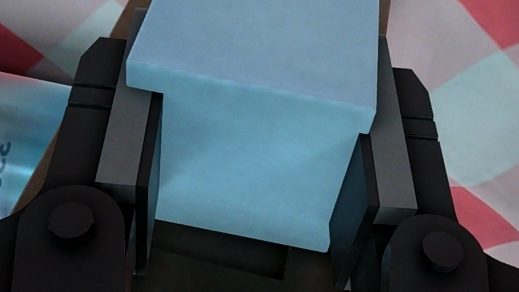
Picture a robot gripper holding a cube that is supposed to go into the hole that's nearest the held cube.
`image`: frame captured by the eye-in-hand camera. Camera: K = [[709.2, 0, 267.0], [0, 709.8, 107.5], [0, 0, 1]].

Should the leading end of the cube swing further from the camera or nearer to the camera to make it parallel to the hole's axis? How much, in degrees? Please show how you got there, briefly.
Leading end at (242, 157)
30 mm back along its center line: (264, 34)
If it were straight, that would be at (262, 39)
The difference has a component of 5.3 px further from the camera
At about 4.17 px/mm, that's 5.3 / 4.17 = 1.3 mm
Its tail end leans asin(1.3 / 30) = 2° that way, so its leading end points nearer to the camera
So: 2° further
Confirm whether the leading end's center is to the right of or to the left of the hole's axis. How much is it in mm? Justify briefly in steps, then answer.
Leading end at (242, 157), hole at (203, 164)
Gap along the axis ≈ 1.8 mm
Pushed straight in, it lands at (241, 163)
Its miss has a component of 37.9 px to the right
Scale that way ≈ 5.27 px/mm
Offset = 37.9 / 5.27 = 7.2 mm
So: 7.2 mm right
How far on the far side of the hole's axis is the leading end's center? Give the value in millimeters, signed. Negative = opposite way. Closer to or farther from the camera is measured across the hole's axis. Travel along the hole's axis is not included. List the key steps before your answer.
Leading end at (242, 157), hole at (203, 164)
Gap along the axis ≈ 1.8 mm
Pushed straight in, it lands at (241, 163)
Its miss has a component of 5.8 px further from the camera
Scale that way ≈ 4.15 px/mm
Offset = 5.8 / 4.15 = 1.4 mm
So: 1.4
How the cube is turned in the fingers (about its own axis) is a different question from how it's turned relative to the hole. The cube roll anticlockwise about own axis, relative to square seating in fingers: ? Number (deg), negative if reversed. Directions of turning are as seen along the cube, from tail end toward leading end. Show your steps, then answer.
Across its leading end, its midline runs from (152, 140) to (333, 174)
Square in the fingers, that would run from (149, 149) to (333, 165)
So it's rolled about 8° clockwise
So: -8
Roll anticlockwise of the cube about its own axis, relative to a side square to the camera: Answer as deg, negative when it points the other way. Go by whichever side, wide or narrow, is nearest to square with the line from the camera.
-2
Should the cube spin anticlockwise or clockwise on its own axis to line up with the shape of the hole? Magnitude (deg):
4° clockwise
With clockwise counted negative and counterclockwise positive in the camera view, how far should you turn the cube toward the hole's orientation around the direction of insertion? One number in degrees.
-4°
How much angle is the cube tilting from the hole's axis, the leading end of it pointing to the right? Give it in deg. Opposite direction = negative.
0
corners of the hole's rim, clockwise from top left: (138, 70), (319, 113), (284, 281), (62, 225)
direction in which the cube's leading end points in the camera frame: [-0.14, 0.70, 0.70]
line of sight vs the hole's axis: 38°
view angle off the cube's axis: 41°
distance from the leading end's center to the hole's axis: 7.3 mm
